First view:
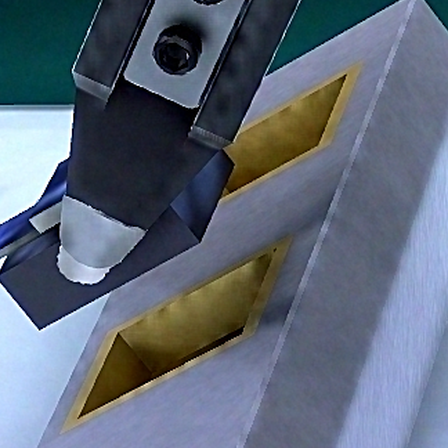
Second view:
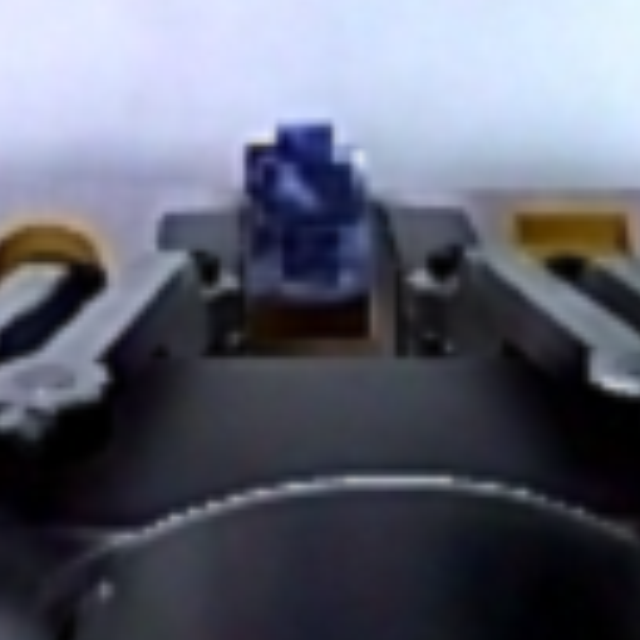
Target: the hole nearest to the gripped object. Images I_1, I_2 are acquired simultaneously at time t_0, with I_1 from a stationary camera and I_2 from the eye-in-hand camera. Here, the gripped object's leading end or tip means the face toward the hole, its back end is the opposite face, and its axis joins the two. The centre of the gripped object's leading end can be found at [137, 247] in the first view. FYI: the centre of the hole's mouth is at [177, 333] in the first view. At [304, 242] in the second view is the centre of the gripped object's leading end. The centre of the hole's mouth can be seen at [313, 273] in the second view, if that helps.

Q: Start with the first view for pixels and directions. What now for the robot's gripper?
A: Move the gripped object 3.0 mm to the left and 4.3 mm away from the viewer. Then push it straight in.
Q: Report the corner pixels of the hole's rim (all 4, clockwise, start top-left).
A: [118, 332], [276, 247], [241, 334], [77, 418]
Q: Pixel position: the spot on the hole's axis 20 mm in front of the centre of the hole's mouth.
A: [81, 216]
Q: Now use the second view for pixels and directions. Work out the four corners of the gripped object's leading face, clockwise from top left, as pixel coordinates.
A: [245, 182], [359, 183], [369, 306], [245, 306]
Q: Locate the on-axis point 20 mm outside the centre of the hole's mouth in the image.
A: [318, 193]
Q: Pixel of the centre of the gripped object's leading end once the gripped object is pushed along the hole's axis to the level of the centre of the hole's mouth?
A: [302, 295]
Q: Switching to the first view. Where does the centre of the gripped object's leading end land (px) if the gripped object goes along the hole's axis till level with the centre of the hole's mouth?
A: [202, 326]
